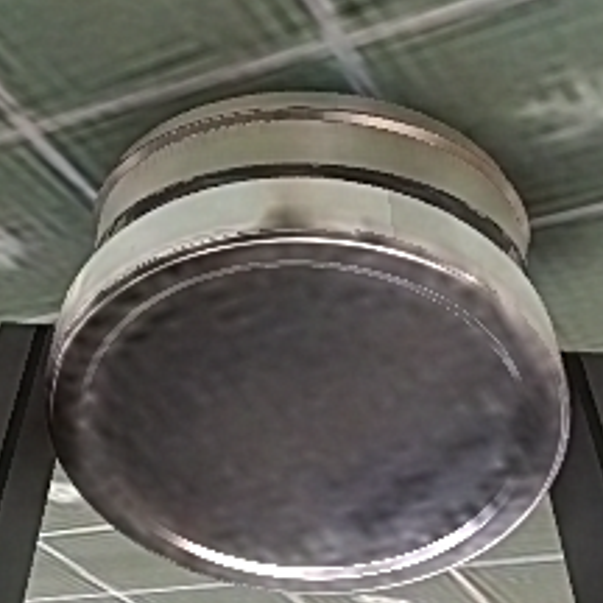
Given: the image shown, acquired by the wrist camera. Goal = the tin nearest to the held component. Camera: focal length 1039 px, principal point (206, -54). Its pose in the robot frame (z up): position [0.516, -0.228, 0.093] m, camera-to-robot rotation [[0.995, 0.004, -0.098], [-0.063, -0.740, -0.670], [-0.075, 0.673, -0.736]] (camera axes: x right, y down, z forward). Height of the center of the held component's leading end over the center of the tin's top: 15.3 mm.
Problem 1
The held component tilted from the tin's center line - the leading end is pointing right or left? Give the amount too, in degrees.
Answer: left, 1°
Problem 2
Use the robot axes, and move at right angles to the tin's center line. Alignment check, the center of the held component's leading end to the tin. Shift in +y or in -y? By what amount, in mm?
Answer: -y, 5.4 mm
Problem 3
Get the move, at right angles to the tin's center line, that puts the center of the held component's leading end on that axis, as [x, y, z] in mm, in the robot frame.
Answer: [0.6, -5.4, 0.0]
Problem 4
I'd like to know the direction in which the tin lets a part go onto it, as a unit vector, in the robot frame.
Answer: [0.00, 0.00, -1.00]
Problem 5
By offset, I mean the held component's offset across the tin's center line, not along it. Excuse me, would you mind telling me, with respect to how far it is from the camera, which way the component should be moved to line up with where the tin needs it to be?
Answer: Farther from the camera
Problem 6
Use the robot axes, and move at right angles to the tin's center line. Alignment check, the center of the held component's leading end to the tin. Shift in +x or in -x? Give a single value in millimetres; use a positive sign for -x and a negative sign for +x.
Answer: -0.6
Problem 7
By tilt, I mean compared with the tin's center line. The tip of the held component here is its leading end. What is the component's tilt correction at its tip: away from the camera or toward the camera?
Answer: The tip needs 16° toward the camera.
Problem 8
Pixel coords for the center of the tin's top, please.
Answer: (306, 292)
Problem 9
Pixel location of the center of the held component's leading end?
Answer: (301, 375)
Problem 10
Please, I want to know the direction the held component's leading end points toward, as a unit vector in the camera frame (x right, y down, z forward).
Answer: [0.07, -0.44, 0.90]
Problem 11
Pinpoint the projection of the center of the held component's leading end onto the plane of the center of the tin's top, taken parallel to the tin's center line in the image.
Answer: (301, 272)
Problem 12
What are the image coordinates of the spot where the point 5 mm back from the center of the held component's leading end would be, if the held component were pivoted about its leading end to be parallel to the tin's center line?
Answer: (300, 413)
